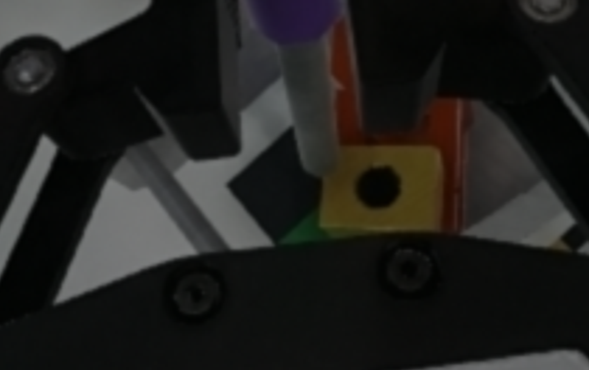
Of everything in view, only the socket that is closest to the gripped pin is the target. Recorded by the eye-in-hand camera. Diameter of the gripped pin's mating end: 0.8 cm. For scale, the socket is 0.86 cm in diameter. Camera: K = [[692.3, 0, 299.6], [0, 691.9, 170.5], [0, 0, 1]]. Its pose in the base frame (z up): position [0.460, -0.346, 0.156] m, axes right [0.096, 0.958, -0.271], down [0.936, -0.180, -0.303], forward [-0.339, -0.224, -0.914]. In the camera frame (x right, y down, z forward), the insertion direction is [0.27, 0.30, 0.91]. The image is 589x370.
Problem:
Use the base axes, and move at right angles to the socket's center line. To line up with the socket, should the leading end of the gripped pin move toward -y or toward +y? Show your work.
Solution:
Move to the right ≈ 11.1 mm, along [0.10, 0.99, 0.00]
Move toward the bottom of the picture ≈ 4.2 mm, along [0.99, -0.10, 0.00]
y: 11.1 × 0.99 + 4.2 × -0.1 = 10.6 mm
Final answer: +y

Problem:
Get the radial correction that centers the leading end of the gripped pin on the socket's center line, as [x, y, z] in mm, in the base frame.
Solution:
[5.3, 10.6, 0.0]

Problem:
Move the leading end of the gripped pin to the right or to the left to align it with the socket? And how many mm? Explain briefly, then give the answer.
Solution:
Lower end at [322, 167], socket at [377, 186]
Gap along the axis ≈ 3.5 mm
Pushed straight in, it lands at [326, 172]
Its miss has a component of 51.3 px to the left
Scale that way ≈ 4.63 px/mm
Offset = 51.3 / 4.63 = 11.1 mm
Final answer: 11.1 mm right

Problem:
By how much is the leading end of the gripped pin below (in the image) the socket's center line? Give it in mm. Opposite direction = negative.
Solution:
-4.2

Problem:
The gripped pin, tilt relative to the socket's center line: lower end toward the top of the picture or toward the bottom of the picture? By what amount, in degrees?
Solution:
8° down

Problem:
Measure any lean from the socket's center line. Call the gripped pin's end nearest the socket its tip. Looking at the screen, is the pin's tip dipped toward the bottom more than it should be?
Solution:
Yes

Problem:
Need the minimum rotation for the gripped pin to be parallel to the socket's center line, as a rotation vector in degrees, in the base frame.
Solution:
[10, 7, 0]

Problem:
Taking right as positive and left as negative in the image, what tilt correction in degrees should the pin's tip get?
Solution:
10°
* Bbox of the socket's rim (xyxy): [357, 166, 398, 207]
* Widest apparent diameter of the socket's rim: 42 px
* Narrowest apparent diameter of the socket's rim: 39 px
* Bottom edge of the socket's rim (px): [378, 207]
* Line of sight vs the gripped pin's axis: 26°
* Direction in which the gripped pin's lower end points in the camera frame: [0.10, 0.43, 0.89]
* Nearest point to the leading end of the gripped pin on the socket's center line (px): [374, 182]
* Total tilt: 12°
